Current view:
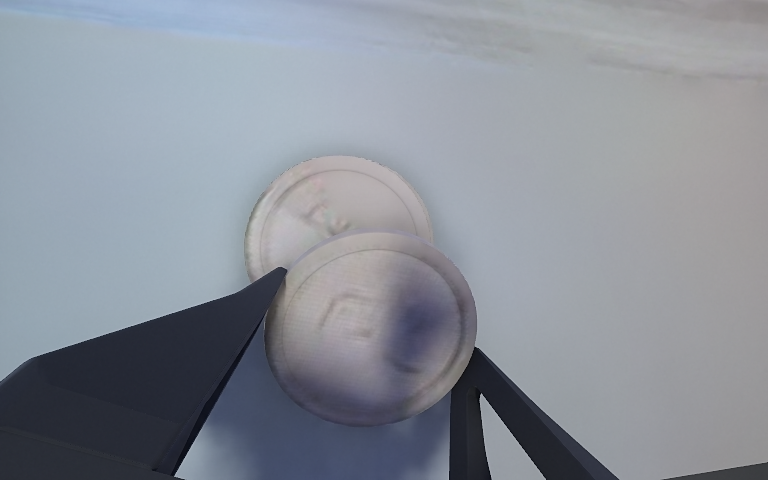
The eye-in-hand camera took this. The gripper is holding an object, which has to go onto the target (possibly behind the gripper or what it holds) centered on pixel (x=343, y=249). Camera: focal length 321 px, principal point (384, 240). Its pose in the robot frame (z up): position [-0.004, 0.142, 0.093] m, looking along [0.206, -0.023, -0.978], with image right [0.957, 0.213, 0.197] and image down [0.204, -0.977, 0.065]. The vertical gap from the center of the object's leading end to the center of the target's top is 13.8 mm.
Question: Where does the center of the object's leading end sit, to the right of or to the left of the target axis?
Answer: Right
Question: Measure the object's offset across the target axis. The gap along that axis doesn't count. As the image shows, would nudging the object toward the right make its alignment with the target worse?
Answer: Yes
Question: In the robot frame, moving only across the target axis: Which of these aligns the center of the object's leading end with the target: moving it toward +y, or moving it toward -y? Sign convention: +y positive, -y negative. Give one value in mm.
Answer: 26.2
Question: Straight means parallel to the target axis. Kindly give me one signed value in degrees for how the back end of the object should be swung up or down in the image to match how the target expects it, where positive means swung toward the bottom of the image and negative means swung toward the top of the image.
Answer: -9°
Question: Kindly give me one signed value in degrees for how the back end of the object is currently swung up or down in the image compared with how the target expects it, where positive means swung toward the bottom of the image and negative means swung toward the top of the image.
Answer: +9°
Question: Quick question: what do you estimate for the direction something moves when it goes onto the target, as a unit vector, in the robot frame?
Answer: [0.00, 0.00, -1.00]
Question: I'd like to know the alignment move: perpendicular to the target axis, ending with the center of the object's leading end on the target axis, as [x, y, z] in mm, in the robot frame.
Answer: [-16.5, 26.2, 0.0]
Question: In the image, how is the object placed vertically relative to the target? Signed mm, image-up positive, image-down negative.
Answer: -29.2 mm
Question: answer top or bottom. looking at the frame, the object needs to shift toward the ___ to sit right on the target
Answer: top
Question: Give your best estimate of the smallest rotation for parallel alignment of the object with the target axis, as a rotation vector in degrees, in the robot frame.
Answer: [-10, 2, 0]
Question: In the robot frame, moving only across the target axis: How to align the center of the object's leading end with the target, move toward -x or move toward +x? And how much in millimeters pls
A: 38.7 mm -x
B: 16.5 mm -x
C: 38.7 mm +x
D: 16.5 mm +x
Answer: B
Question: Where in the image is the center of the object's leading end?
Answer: (373, 326)
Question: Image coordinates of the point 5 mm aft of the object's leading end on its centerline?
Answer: (374, 332)
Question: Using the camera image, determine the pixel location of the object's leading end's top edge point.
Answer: (374, 226)
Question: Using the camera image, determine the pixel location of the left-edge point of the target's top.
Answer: (243, 251)
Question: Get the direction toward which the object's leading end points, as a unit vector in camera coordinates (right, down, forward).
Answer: [-0.13, -0.23, 0.97]
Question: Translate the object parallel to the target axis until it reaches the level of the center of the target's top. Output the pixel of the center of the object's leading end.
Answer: (367, 315)
